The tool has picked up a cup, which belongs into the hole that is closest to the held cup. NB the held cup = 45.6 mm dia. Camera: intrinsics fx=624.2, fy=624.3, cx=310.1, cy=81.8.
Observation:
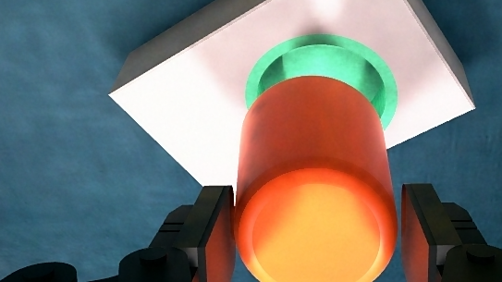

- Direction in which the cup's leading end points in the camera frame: [0.01, -0.34, 0.94]
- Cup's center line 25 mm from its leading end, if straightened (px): (309, 199)
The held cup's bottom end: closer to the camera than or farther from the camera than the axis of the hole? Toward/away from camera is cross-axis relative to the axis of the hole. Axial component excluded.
Closer
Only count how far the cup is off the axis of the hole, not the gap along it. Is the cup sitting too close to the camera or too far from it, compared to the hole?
Too close
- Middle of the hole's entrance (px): (321, 99)
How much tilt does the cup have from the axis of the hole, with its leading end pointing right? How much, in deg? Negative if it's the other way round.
-0.8
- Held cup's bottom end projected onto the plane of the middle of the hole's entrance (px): (314, 90)
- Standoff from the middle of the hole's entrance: 28 mm
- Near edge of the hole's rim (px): (323, 44)
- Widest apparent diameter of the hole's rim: 129 px
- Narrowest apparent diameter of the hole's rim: 103 px
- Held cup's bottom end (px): (312, 142)
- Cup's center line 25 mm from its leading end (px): (311, 181)
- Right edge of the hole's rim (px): (385, 102)
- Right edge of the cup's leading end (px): (383, 144)
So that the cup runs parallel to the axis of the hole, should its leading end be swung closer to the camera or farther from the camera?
Closer
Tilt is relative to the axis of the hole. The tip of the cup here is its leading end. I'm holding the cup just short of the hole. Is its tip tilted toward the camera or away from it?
Away from the camera.
